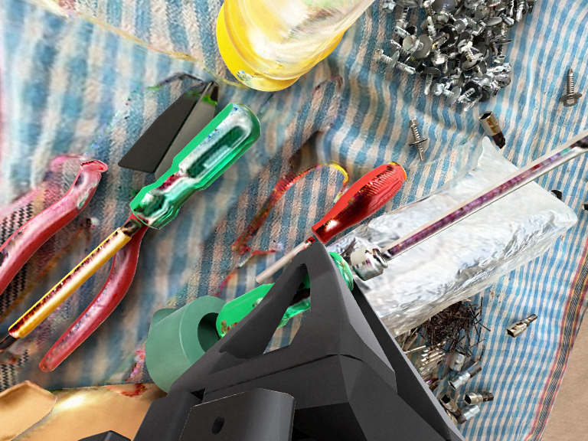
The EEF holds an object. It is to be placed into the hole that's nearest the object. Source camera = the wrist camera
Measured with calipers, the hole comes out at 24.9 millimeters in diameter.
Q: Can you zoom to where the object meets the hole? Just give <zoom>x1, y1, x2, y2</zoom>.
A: <zoom>160, 240, 330, 410</zoom>
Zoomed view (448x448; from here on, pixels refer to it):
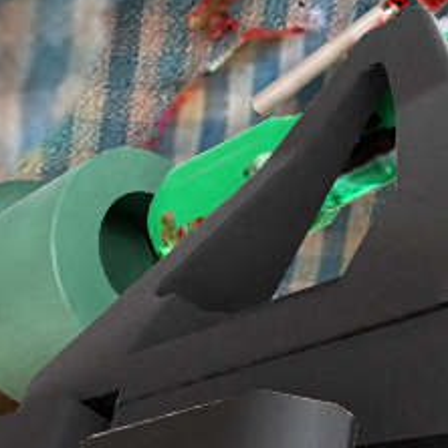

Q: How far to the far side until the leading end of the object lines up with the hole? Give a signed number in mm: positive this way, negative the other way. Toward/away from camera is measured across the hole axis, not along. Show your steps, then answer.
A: Leading end at (179,231), hole at (148,249)
Gap along the axis ≈ 4.2 mm
Pushed straight in, it lands at (166,238)
Its miss has a component of 20.6 px to the far side
Scale that way ≈ 3.64 px/mm
Offset = 20.6 / 3.64 = 5.7 mm
Answer: -5.7
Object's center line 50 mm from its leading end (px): (359,137)
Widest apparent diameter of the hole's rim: 124 px
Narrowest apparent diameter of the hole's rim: 93 px
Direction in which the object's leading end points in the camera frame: [-0.75, 0.50, 0.43]
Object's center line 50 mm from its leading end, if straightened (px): (362,137)
